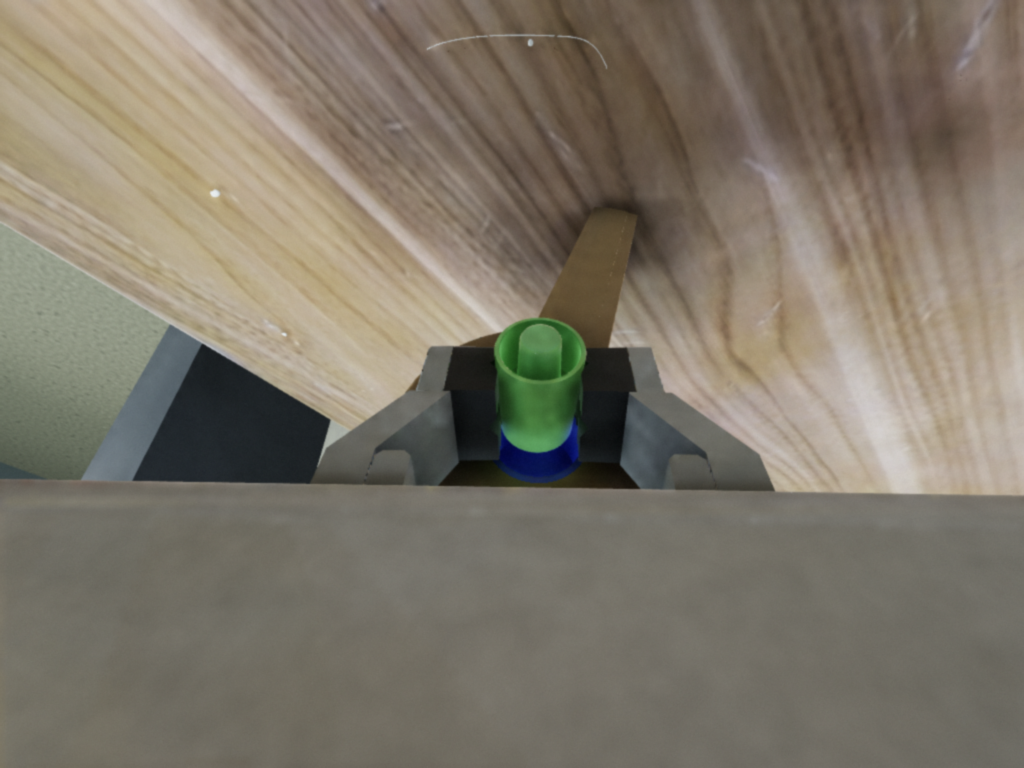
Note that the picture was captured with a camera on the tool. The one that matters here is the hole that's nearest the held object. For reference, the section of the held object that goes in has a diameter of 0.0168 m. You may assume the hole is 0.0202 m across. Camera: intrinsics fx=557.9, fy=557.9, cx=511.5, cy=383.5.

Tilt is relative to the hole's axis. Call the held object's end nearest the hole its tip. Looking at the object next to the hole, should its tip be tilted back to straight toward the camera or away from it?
Its tip should be tilted back away from the camera.

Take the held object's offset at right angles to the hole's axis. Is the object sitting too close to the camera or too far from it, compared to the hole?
Too far
